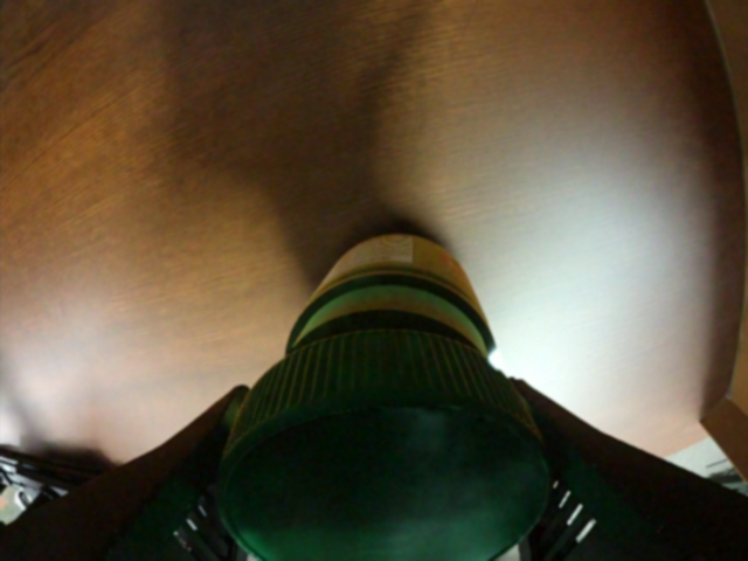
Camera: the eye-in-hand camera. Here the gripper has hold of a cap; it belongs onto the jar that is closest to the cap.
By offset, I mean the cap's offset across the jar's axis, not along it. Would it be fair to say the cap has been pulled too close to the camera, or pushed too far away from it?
pushed
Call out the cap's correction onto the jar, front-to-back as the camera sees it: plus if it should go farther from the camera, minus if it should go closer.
-0.7 mm
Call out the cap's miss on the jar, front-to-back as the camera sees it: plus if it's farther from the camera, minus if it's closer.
+0.7 mm
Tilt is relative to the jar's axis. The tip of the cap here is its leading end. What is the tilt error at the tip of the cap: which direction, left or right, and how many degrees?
Left, 8°
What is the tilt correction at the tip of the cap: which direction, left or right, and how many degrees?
Right, 8°
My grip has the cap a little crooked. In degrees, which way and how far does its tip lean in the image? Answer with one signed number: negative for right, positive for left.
8°
